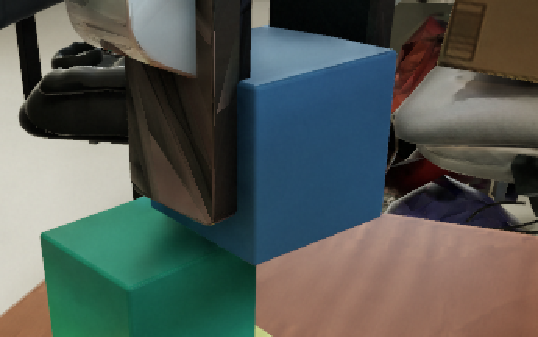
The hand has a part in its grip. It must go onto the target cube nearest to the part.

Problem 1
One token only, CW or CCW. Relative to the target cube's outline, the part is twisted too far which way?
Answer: CW
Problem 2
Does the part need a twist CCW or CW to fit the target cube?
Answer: It needs a 4.6° twist CCW.
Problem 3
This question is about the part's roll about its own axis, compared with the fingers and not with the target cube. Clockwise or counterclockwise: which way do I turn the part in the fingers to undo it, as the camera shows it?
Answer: counterclockwise
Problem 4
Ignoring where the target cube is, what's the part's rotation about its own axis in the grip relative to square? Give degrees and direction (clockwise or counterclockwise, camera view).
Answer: 5.7° clockwise
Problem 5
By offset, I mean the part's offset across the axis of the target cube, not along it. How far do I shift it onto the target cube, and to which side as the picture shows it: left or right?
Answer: 21.1 mm to the left
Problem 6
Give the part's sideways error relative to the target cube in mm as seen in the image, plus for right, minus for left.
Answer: +21.1 mm
